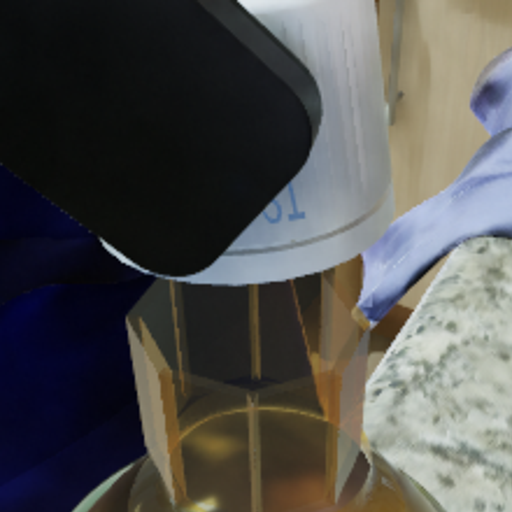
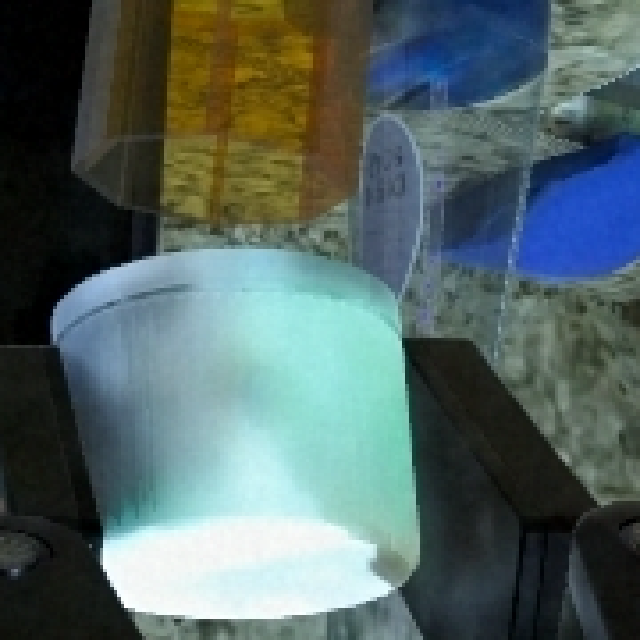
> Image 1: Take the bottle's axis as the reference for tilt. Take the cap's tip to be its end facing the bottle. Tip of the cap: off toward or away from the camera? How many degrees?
Toward, 8°
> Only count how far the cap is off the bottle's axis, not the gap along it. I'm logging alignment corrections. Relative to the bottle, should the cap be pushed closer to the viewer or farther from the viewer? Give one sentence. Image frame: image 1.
It should be pushed closer to the viewer.
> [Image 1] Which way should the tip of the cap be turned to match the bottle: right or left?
Left
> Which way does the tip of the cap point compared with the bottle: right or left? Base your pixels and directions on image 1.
Right
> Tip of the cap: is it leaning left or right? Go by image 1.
Right.
